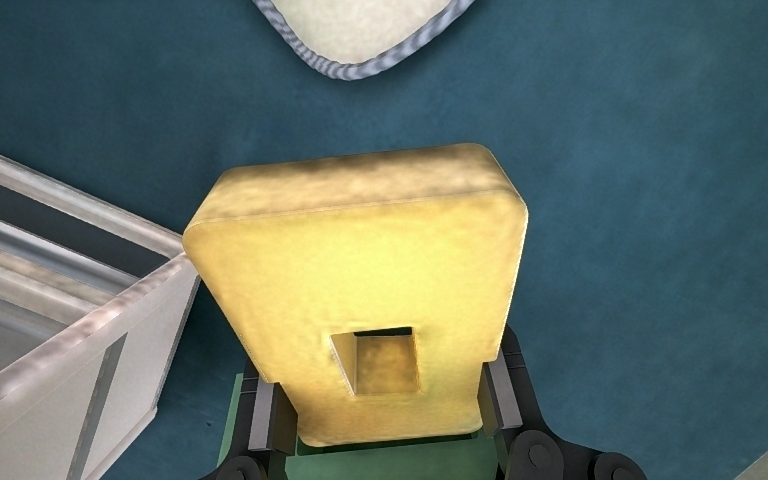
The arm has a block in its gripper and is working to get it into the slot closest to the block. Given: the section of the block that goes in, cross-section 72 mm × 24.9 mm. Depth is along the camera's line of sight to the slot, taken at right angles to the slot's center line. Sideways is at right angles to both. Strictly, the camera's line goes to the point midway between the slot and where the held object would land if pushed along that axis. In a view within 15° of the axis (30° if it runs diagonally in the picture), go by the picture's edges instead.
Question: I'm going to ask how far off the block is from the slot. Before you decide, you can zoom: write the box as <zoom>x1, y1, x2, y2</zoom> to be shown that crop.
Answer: <zoom>80, 20, 540, 480</zoom>
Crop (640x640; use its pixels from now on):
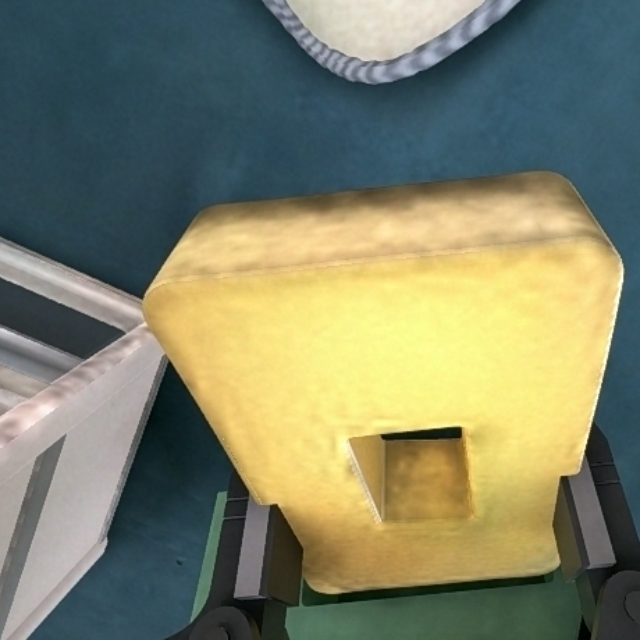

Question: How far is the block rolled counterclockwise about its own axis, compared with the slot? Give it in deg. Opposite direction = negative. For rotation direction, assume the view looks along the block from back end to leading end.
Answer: 1

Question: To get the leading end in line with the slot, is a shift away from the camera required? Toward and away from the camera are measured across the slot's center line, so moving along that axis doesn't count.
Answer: Yes

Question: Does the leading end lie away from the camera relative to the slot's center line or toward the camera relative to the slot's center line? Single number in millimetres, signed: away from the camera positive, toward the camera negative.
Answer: -4.0

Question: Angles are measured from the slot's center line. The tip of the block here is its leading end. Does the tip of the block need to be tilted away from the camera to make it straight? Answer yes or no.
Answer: yes

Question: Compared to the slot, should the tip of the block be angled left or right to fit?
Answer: Right.

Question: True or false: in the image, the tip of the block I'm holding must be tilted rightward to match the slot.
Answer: True
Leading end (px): (433, 543)
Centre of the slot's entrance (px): (422, 540)
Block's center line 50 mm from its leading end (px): (417, 451)
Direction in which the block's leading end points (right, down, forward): [0.09, 0.77, 0.64]
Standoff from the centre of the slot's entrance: 4.4 mm
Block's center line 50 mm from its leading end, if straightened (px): (404, 488)
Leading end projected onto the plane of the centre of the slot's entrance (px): (435, 546)
